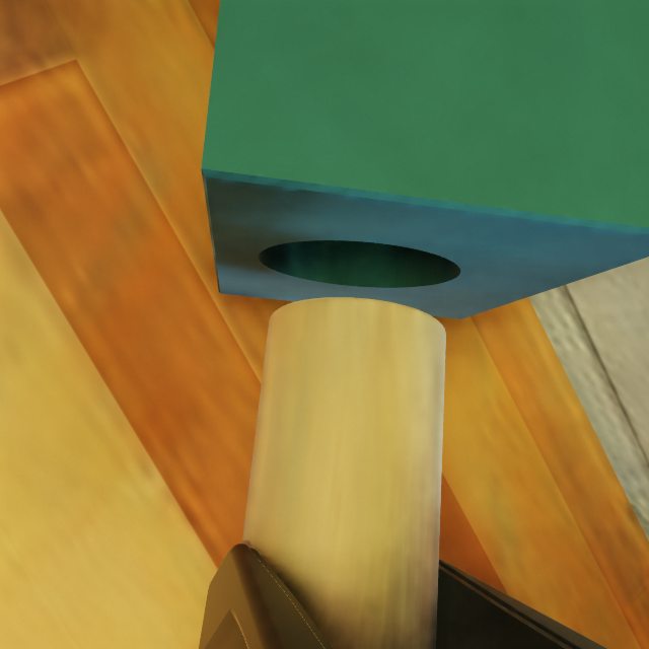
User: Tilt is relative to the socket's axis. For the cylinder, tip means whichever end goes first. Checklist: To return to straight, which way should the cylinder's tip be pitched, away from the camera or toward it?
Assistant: The tip should be pitched 10° toward the camera.
